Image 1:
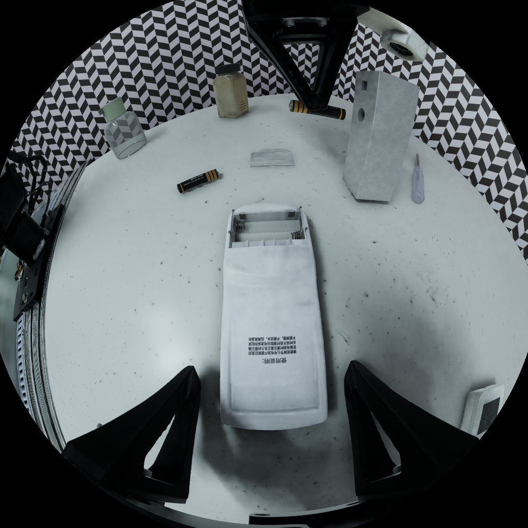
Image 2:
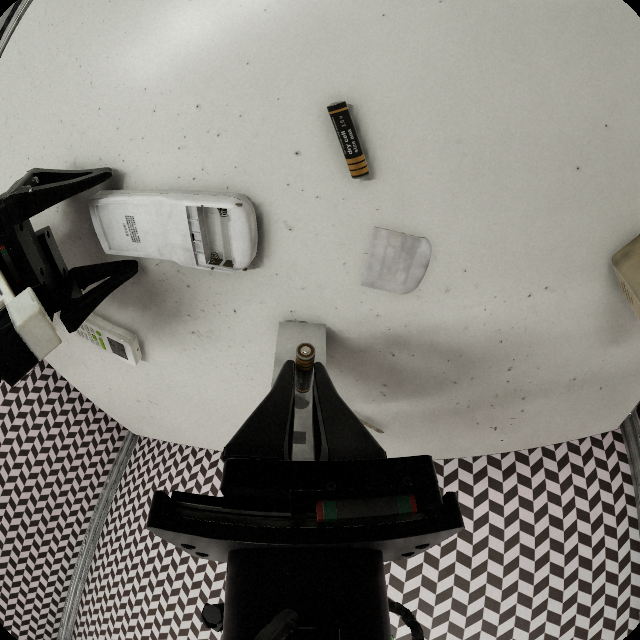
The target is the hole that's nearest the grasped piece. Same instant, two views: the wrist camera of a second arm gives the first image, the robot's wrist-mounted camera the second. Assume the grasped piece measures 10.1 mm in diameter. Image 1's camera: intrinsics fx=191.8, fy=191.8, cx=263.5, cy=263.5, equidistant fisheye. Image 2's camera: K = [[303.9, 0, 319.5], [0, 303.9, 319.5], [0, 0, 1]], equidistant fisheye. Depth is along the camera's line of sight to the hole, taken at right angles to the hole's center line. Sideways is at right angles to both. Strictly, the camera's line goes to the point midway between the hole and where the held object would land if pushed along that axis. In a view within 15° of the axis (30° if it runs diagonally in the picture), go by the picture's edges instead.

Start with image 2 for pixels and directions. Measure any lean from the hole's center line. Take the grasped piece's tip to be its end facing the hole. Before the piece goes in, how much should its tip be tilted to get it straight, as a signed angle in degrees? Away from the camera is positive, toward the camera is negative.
-5°

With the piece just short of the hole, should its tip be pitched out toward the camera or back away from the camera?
Out toward the camera

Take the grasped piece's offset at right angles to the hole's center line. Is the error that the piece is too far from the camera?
Yes
